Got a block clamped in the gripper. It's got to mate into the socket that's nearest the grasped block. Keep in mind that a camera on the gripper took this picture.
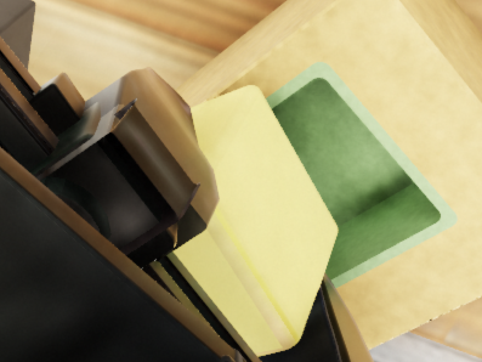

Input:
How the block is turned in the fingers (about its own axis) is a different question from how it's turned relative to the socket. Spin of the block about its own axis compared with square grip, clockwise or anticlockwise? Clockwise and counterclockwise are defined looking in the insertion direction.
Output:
clockwise

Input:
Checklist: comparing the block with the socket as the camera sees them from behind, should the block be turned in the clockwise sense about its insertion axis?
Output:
No

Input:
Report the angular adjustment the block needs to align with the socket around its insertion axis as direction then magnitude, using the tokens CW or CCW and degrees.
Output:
CCW 13

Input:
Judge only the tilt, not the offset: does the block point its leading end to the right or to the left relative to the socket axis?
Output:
right

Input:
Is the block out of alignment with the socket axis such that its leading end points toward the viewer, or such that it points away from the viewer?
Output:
toward

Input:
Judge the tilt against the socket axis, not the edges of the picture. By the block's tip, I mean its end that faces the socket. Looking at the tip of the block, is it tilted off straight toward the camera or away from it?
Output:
Toward

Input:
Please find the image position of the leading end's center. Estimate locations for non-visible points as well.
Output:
(229, 180)

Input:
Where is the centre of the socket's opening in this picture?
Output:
(310, 194)

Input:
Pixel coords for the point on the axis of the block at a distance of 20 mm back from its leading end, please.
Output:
(189, 252)

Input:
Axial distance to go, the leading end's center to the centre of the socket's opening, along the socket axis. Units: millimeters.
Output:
1.5 mm

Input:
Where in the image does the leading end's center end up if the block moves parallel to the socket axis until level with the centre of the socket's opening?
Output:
(231, 175)

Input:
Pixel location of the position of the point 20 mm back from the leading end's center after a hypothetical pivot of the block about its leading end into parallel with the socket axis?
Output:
(198, 248)
